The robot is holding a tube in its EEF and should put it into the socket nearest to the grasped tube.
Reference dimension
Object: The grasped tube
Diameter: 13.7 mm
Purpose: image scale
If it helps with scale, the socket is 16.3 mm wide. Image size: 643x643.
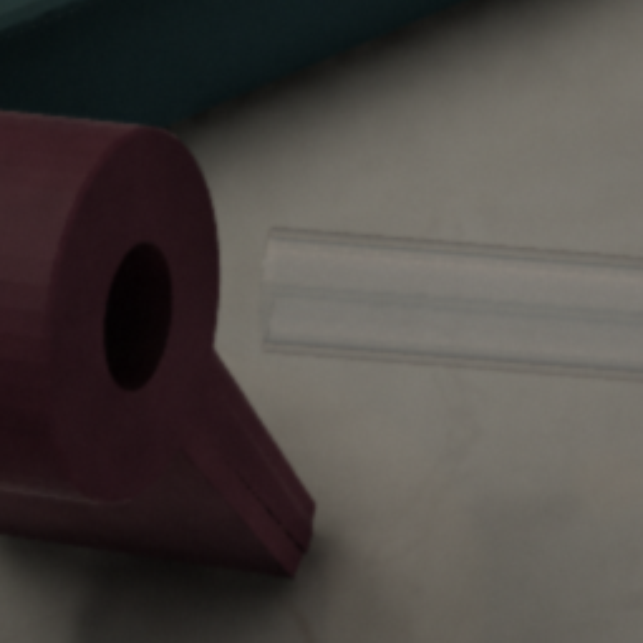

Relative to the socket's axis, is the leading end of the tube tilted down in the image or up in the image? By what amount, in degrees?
2 degrees down
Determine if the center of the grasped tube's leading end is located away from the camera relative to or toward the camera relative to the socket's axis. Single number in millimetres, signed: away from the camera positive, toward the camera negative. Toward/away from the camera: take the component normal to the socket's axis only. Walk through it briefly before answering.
Leading end at (266, 289), socket at (138, 316)
Gap along the axis ≈ 12.0 mm
Pushed straight in, it lands at (167, 277)
Its miss has a component of 23.9 px away from the camera
Scale that way ≈ 4.01 px/mm
Offset = 23.9 / 4.01 = 6.0 mm
=> 6.0
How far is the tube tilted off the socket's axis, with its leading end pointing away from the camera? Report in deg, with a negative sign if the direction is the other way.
-17
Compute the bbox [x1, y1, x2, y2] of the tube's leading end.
[257, 227, 275, 352]
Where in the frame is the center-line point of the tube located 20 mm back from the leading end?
(449, 304)
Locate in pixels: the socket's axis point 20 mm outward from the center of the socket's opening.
(307, 337)
